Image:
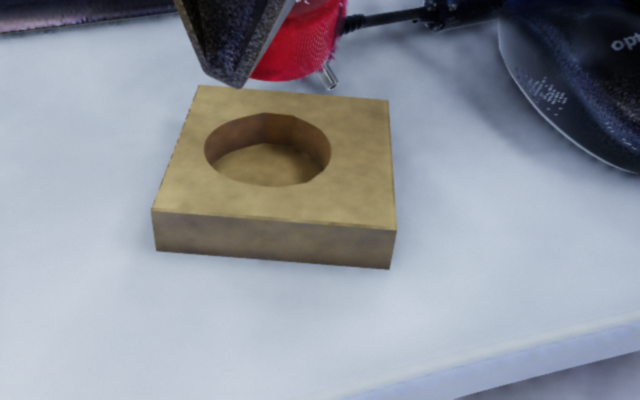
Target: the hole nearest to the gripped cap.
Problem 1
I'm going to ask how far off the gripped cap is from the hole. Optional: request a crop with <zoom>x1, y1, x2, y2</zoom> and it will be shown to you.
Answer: <zoom>110, 0, 420, 310</zoom>
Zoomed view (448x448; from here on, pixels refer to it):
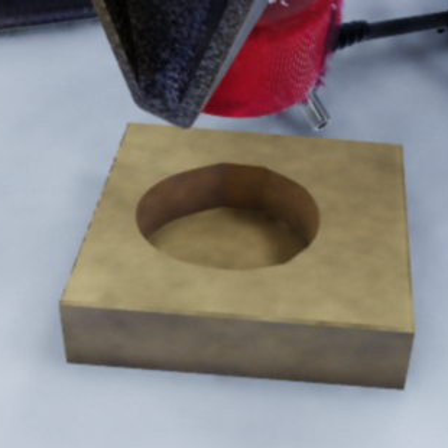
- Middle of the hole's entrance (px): [231, 213]
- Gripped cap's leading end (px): [233, 61]
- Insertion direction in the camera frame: [-0.06, 0.76, 0.64]
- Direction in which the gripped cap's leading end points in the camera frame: [-0.17, 0.61, 0.77]
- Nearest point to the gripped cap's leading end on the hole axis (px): [233, 63]
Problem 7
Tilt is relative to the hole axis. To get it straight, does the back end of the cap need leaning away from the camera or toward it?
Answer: Away from the camera
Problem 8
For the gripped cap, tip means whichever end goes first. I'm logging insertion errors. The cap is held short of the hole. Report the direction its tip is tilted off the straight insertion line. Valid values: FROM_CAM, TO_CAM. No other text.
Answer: FROM_CAM
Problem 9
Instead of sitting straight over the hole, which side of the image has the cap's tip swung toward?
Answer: Left
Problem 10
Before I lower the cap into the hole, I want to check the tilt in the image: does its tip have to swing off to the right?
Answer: Yes
